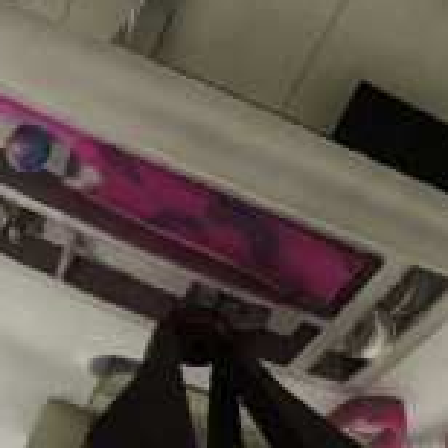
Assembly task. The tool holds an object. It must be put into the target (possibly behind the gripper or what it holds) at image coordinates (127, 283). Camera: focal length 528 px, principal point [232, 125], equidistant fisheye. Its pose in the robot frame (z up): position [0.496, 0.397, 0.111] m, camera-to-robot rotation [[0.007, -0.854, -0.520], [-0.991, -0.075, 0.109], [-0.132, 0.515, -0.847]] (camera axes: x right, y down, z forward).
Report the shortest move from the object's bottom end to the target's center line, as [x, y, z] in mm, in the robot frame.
[5.9, 25.3, 0.0]

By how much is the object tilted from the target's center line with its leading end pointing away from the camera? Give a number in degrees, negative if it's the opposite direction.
10

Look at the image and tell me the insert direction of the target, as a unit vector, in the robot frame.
[0.00, 0.00, -1.00]

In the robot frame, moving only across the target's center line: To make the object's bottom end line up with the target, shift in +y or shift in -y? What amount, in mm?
+y, 25.3 mm

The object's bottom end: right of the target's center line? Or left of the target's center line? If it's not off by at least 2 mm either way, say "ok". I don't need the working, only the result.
right

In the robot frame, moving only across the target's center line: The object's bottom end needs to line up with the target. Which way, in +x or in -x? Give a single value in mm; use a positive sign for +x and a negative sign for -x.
5.9

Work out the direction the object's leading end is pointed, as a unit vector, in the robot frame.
[-0.14, 0.18, -0.97]
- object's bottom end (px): [197, 326]
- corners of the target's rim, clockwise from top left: [75, 230], [203, 283], [174, 328], [60, 281]
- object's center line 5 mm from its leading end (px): [197, 337]
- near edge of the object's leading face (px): [204, 304]
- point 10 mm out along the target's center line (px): [119, 305]
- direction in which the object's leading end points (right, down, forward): [-0.05, -0.40, 0.92]
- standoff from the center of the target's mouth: 9.7 mm
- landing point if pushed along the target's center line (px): [202, 304]
